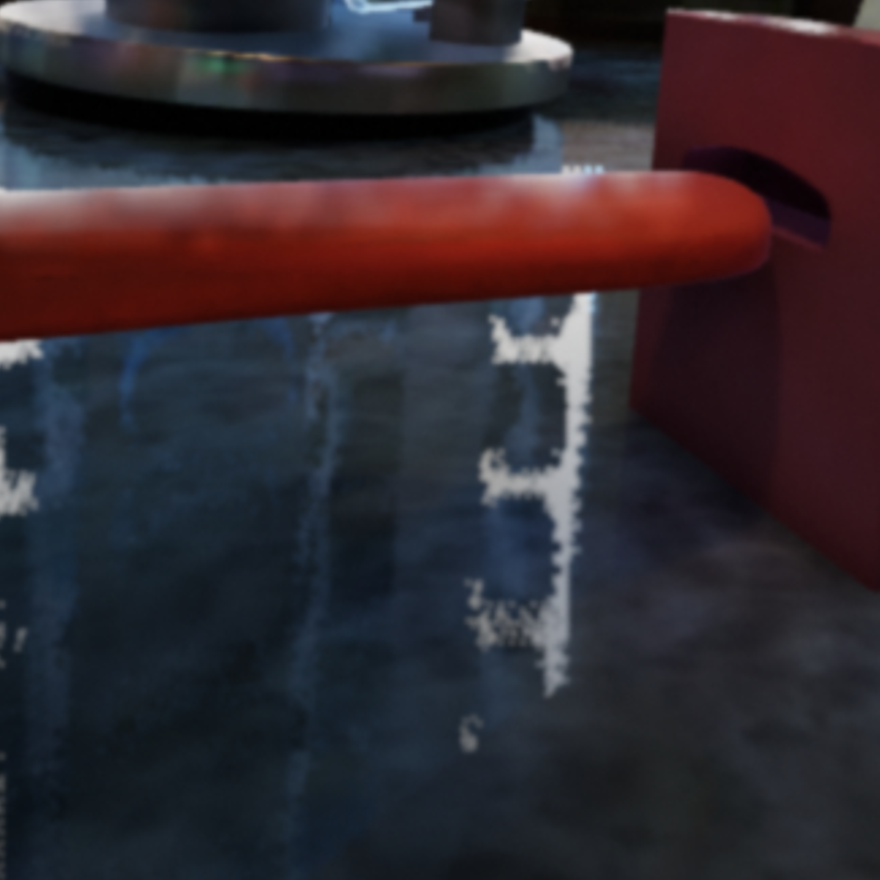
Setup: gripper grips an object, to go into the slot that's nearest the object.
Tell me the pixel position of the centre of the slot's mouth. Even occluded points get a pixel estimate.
(748, 187)
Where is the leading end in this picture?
(732, 209)
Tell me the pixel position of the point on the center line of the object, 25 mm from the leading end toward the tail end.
(554, 222)
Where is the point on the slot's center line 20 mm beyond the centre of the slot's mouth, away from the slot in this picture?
(603, 202)
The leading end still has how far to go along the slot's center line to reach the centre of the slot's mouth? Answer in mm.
1 mm
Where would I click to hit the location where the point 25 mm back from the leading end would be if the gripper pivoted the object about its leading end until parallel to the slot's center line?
(541, 232)
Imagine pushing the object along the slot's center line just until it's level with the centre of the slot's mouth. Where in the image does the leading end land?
(740, 208)
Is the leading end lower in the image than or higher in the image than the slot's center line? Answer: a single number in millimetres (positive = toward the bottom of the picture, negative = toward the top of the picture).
2
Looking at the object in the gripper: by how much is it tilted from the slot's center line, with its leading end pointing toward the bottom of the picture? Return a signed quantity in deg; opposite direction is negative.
2
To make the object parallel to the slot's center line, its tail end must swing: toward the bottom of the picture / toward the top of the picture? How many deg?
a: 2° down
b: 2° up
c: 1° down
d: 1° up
a
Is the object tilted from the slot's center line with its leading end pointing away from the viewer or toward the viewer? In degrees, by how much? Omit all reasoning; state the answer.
5° away
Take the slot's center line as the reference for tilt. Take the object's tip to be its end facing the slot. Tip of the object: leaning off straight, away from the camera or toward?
Away
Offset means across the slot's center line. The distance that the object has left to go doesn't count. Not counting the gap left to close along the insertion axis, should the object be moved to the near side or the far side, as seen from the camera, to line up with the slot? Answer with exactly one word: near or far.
near
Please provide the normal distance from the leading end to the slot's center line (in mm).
3
